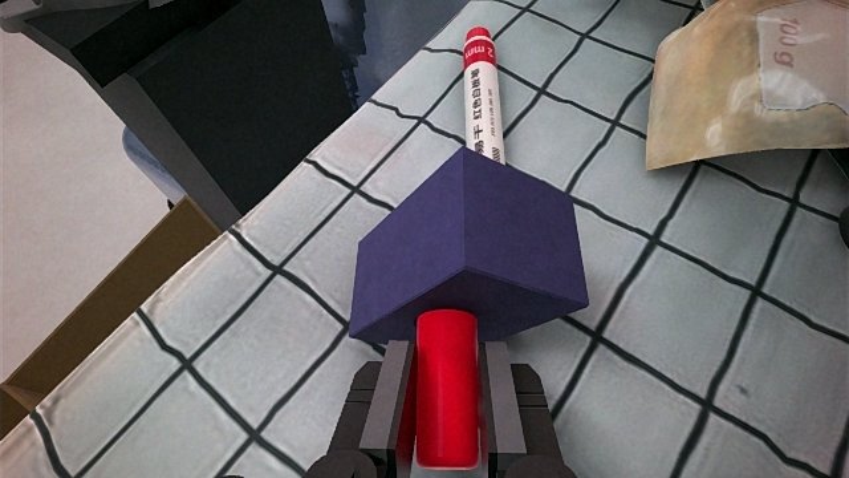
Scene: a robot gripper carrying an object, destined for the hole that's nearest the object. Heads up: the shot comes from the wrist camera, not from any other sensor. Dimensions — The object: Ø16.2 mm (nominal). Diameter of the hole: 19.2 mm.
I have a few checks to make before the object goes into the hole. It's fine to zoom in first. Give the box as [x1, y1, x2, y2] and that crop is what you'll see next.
[310, 188, 600, 478]
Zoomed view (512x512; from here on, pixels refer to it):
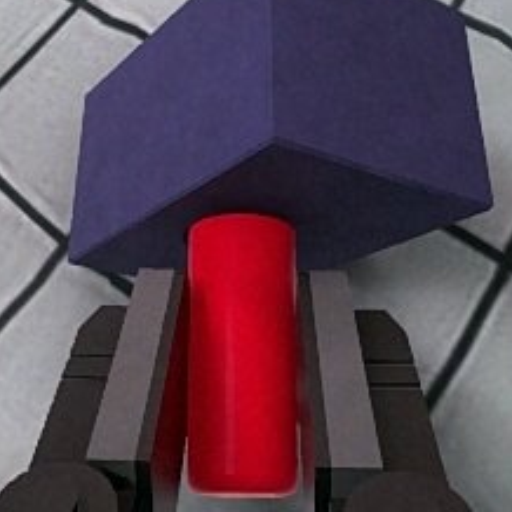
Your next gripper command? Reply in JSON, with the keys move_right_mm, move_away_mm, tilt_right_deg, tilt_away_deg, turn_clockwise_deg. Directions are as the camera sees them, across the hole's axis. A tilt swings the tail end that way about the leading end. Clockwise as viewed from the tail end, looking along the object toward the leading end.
{"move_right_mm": -0.2, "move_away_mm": 7.1, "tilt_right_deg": 0, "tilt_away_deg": 0, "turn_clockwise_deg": 0}
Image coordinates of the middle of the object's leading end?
(241, 232)
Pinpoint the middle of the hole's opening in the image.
(240, 239)
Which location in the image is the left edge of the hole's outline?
(181, 238)
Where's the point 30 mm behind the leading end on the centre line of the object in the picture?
(242, 441)
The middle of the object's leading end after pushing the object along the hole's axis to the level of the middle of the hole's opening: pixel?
(241, 224)
